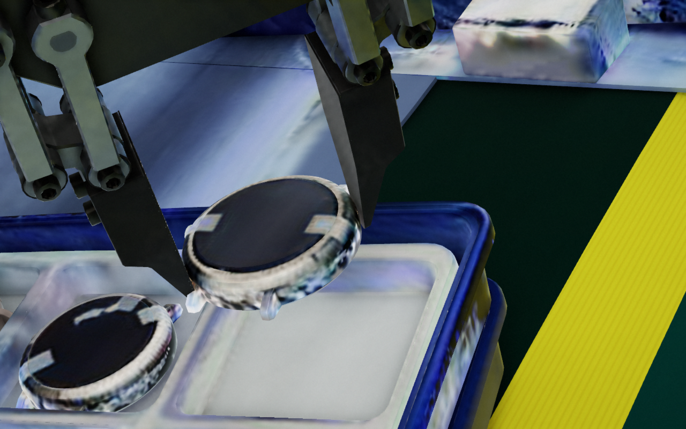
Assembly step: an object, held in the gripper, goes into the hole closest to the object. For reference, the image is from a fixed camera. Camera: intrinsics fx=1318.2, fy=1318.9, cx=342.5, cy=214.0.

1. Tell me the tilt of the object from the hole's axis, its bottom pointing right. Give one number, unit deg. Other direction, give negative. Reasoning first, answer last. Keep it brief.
Bottom at [278, 260]
10 mm back along its center line: [267, 229]
If it were straight, that would be at [266, 229]
The difference has a component of 0.4 px right
At about 3.99 px/mm, that's 0.4 / 3.99 = 0.1 mm
Its tail end leans asin(0.1 / 10) = 1° that way, so its bottom points left
=> -1
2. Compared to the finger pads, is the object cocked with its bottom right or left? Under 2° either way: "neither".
neither
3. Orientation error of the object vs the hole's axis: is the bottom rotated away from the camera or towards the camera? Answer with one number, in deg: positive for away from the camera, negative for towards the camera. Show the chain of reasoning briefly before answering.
If it were straight, the object would be seen about 55° from end-on
It's seen about 55° from end-on
Its tail end leans 55 - 55 = 0°
=> 0
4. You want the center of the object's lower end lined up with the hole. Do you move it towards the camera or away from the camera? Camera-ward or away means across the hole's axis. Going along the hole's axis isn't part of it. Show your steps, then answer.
Bottom at [278, 260], hole at [306, 334]
Gap along the axis ≈ 23.7 mm
Pushed straight in, it lands at [305, 329]
Its miss has a component of 5.8 px away from the camera
Scale that way ≈ 2.34 px/mm
Offset = 5.8 / 2.34 = 2.5 mm
=> Towards
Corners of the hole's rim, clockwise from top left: [244, 264], [441, 259], [382, 420], [164, 414]
